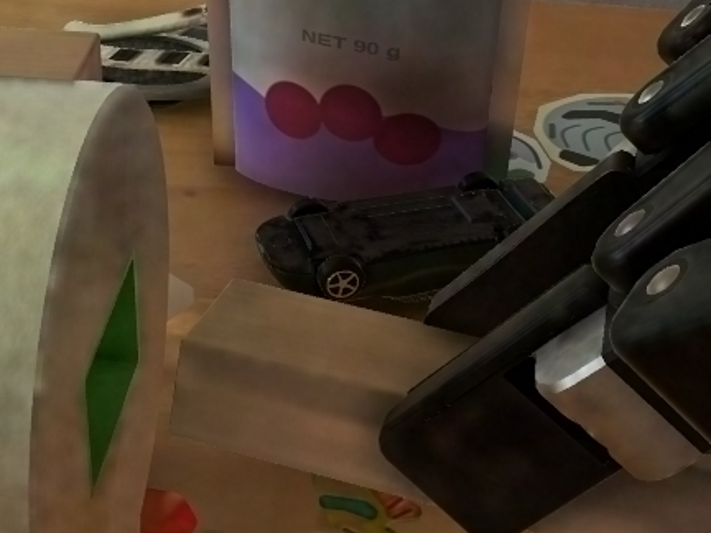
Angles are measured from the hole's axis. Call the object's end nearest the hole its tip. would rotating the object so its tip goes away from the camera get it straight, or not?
no
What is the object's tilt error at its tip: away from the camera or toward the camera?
The tip is off by 4° away from the camera.
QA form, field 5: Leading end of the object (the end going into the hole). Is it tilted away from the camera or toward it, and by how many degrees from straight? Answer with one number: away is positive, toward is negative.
4°
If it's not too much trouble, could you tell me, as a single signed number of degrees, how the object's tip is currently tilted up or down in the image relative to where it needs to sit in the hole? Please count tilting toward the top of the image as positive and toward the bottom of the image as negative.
+9°
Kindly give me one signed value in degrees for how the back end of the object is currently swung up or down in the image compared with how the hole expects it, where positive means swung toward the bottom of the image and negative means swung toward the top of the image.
+9°
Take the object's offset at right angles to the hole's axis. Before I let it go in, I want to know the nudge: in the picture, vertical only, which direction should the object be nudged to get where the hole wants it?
Down
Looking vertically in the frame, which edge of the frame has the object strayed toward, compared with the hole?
The top edge
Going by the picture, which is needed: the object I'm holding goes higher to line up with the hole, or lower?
lower
